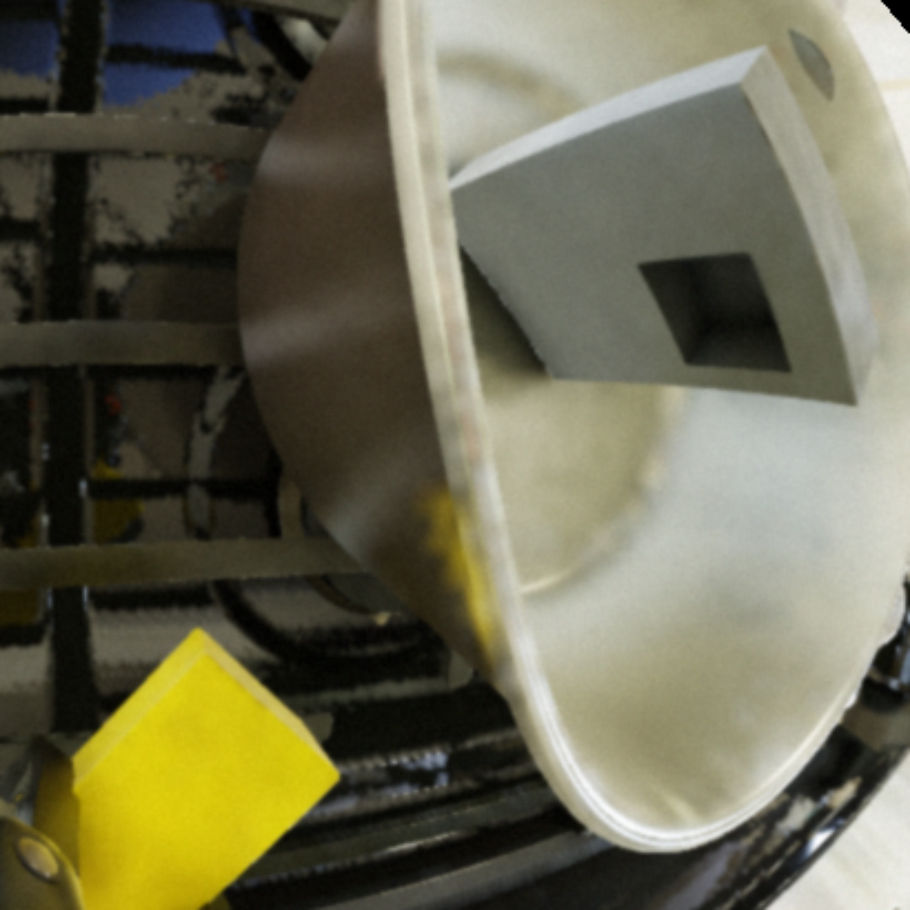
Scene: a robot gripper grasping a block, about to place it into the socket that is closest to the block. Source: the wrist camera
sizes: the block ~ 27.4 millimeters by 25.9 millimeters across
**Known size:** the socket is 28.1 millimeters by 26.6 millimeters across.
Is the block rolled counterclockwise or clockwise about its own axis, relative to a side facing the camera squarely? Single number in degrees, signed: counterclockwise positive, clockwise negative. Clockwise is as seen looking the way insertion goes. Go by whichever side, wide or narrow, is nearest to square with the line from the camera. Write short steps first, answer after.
Across its leading end, its midline runs from (201, 637) to (320, 746)
Square to the camera, that would run from (202, 635) to (324, 751)
So it's rolled about 15° clockwise
=> -15

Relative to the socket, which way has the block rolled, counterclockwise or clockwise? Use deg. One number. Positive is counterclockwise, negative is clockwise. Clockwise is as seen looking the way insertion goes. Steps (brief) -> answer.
Across its leading end, its midline runs from (201, 637) to (320, 746)
Matched to the socket, that would run from (204, 642) to (314, 737)
So it's rolled about 16° counterclockwise
=> 16

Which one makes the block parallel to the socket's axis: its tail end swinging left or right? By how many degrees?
left, 1 degree

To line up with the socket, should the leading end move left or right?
right

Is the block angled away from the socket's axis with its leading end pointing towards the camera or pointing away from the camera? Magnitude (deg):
away, 3 degrees

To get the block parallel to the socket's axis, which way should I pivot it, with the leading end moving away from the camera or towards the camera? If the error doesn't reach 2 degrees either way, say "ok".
towards

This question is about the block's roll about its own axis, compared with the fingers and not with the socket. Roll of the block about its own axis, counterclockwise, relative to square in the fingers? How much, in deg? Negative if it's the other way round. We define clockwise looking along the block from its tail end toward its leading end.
7
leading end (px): (263, 693)
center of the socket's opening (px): (715, 314)
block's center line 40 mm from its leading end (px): (92, 862)
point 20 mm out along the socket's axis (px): (678, 374)
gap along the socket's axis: 112.3 mm
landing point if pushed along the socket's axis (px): (645, 250)
